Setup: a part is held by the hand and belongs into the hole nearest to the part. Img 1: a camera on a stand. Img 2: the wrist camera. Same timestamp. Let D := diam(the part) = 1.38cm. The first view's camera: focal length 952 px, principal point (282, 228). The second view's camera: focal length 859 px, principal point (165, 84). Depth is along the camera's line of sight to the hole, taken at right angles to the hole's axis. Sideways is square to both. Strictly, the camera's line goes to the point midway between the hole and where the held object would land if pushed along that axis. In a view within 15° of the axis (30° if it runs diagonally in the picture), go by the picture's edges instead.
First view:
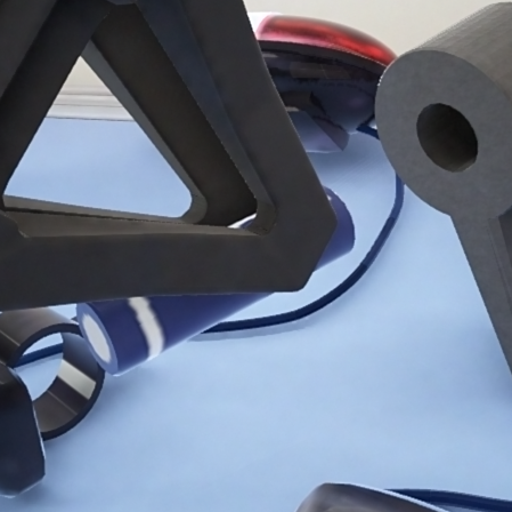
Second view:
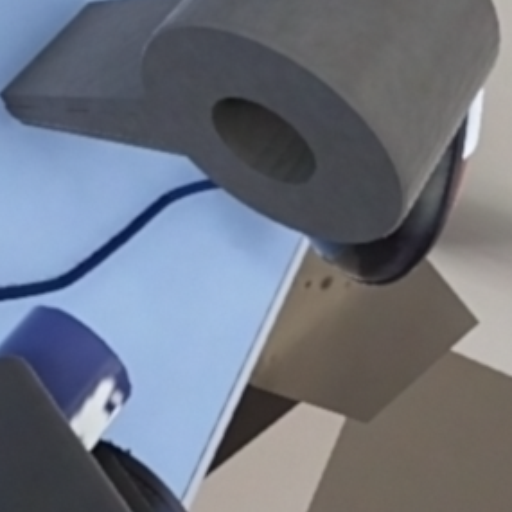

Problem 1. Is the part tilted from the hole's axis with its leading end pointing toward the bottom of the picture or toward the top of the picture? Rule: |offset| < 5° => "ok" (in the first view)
down

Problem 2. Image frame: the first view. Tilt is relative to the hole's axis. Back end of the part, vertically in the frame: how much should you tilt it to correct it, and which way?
7°, down

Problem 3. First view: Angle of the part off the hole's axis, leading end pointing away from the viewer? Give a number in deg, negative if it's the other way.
-4

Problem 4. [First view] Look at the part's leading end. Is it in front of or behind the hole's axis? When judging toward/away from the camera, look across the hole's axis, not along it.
behind

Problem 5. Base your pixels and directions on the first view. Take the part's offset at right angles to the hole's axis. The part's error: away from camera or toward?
Away from the camera.

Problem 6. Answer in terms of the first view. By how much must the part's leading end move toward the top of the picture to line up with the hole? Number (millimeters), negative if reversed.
0.4
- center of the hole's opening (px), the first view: (446, 138)
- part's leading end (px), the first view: (336, 217)
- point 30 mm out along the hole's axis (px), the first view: (348, 205)
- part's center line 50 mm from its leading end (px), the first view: (96, 337)
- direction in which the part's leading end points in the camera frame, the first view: [0.78, -0.39, 0.48]
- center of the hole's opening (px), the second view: (262, 141)
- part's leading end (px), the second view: (88, 341)
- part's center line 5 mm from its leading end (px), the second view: (57, 378)
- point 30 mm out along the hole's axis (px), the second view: (116, 338)
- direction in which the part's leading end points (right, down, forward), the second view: [0.57, -0.59, 0.57]
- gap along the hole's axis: 32.2 mm
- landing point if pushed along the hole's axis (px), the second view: (248, 130)
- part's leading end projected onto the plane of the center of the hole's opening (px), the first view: (441, 144)
